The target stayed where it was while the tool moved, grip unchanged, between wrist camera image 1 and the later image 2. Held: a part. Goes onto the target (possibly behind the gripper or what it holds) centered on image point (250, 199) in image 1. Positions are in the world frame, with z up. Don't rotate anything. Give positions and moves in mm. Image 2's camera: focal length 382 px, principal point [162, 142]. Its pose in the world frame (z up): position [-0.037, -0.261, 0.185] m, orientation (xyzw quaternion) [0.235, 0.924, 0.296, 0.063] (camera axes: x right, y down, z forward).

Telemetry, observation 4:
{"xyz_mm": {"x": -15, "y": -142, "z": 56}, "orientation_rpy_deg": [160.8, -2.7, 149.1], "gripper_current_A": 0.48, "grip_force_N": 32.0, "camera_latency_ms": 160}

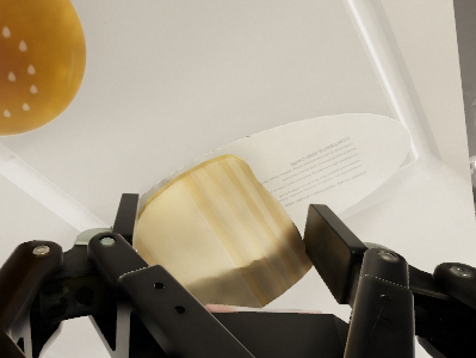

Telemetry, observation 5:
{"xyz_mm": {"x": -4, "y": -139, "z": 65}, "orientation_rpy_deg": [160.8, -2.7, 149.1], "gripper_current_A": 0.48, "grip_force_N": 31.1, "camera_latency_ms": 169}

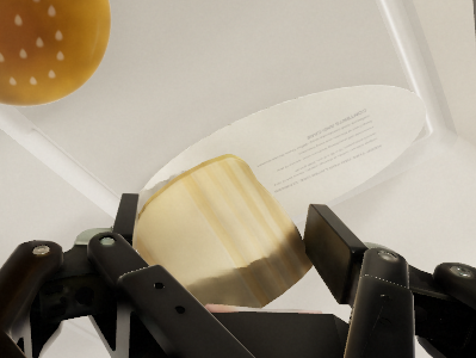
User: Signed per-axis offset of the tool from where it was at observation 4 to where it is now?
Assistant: {"x": 11, "y": 3, "z": 9}
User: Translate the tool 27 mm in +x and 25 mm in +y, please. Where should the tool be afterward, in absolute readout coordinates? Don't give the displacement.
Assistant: {"x": 23, "y": -114, "z": 65}
